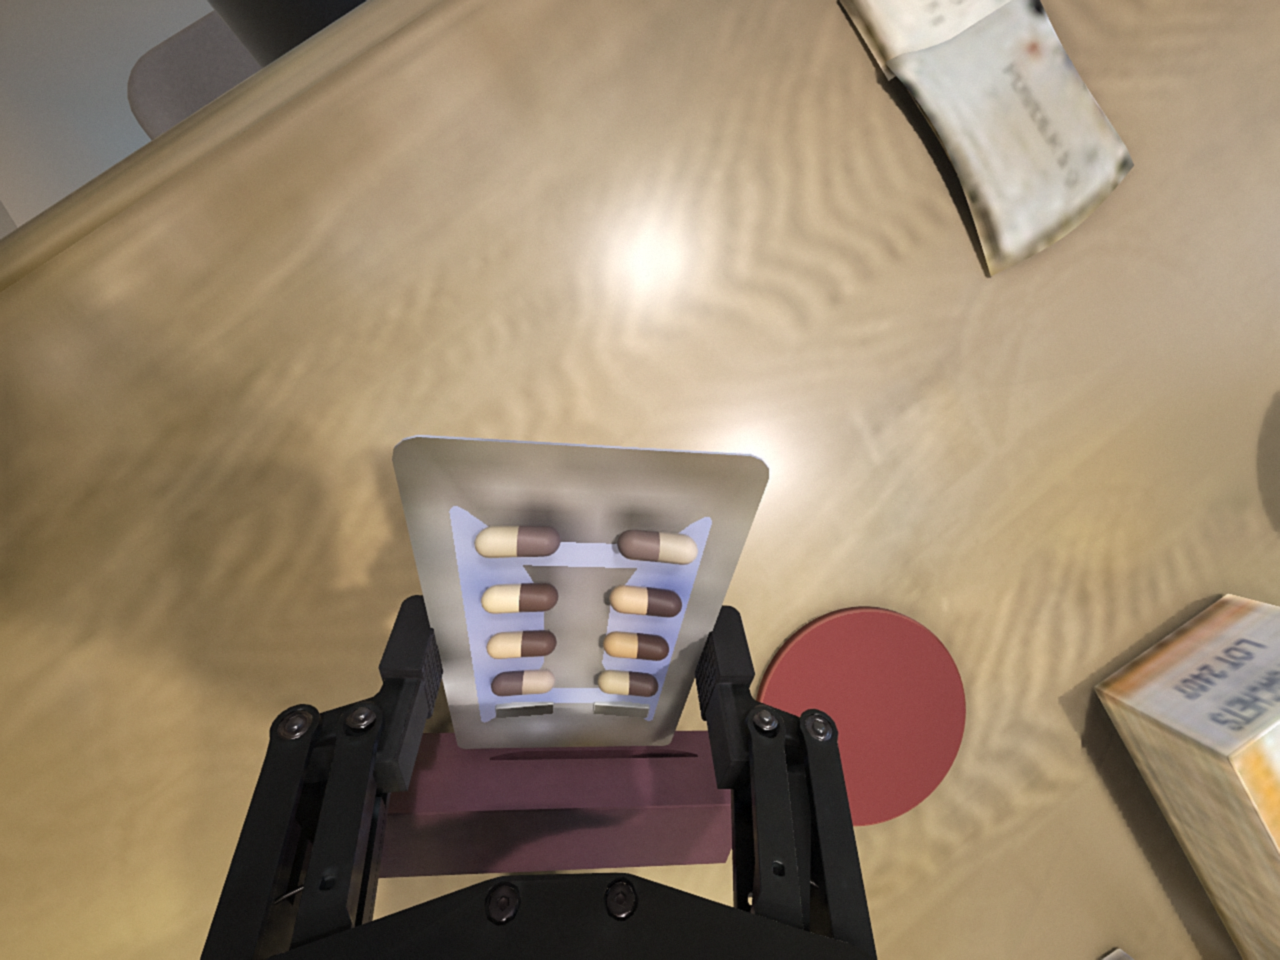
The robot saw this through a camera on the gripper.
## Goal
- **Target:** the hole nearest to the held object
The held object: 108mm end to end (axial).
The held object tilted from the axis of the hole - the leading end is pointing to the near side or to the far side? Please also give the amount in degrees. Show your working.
If it were straight, the held object would be seen about 32° from end-on
It's seen about 22° from end-on
Its rear end leans 32 - 22 = 10° to the near side, so its leading end points to the far side
Answer: 10 deg to the far side

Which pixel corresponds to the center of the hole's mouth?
(596, 754)

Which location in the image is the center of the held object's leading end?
(566, 747)

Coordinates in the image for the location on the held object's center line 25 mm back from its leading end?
(570, 705)

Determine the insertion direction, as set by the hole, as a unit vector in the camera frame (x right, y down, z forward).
[-0.12, 0.85, 0.52]

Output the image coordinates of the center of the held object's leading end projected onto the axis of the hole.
(596, 747)

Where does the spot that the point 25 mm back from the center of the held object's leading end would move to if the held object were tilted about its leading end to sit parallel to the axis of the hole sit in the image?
(571, 690)

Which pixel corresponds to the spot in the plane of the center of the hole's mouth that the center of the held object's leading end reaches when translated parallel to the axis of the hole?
(566, 753)

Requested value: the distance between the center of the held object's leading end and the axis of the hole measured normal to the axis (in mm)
8.6
